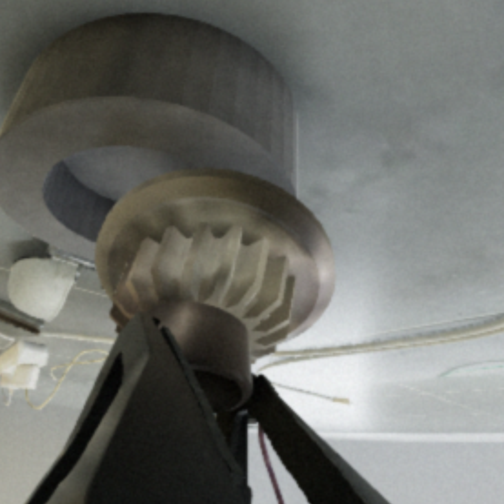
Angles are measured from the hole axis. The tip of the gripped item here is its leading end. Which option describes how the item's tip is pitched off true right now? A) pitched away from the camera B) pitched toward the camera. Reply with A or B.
A
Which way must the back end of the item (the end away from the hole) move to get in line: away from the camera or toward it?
Away from the camera
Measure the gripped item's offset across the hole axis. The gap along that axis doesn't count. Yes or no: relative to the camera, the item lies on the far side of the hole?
No
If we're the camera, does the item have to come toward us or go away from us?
away from us
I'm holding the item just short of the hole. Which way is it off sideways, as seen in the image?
Right.
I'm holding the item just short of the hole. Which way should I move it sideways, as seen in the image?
Left.
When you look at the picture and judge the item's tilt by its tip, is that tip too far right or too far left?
The tip is too far right.
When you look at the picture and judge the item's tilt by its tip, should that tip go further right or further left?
The tip should go further left.
